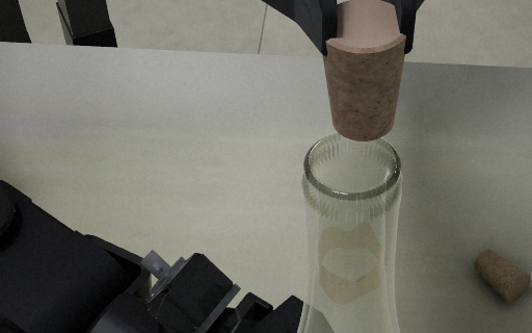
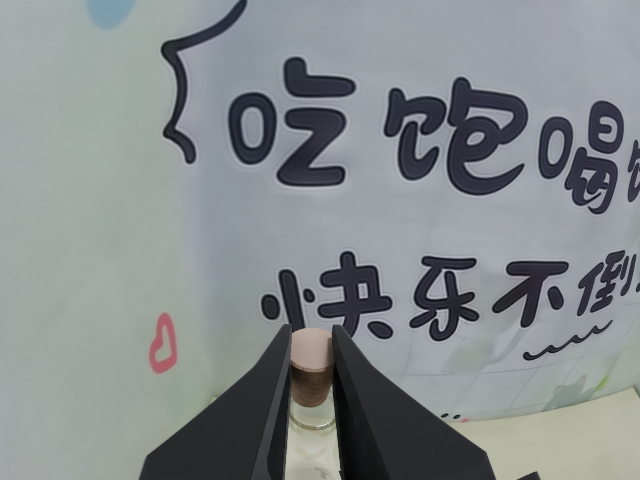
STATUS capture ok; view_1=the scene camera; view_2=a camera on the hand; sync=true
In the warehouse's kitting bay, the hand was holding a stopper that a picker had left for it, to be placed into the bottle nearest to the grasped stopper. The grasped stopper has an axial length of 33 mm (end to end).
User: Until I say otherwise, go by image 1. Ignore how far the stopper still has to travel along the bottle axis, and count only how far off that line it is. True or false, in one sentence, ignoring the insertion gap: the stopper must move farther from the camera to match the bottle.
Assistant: False, it must not move farther from the camera.
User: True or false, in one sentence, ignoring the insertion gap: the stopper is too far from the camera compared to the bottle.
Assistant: True, it is too far from the camera.
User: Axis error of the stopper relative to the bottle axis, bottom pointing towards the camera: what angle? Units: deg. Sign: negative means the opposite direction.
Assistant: +1
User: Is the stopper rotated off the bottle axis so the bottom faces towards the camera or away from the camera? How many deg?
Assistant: towards, 1°
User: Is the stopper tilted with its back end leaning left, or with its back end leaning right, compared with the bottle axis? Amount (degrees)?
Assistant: left, 1°
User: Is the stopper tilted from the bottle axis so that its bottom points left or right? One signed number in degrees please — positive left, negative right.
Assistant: -1
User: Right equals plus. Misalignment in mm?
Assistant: 2.7 mm
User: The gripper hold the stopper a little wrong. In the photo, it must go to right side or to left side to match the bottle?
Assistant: Left side
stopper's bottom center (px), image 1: (363, 122)
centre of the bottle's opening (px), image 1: (352, 161)
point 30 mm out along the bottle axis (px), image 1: (354, 80)
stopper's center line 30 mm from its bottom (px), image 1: (363, 33)
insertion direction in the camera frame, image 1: [0.05, 0.70, 0.71]
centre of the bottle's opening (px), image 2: (314, 405)
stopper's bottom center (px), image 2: (309, 393)
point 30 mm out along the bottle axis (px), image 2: (317, 370)
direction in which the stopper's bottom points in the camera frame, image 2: [-0.07, 0.89, 0.45]
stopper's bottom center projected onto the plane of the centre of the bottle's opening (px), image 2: (308, 407)
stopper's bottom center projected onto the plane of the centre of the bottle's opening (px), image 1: (361, 157)
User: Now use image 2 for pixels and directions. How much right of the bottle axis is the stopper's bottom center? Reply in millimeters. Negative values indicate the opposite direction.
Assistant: -2.8
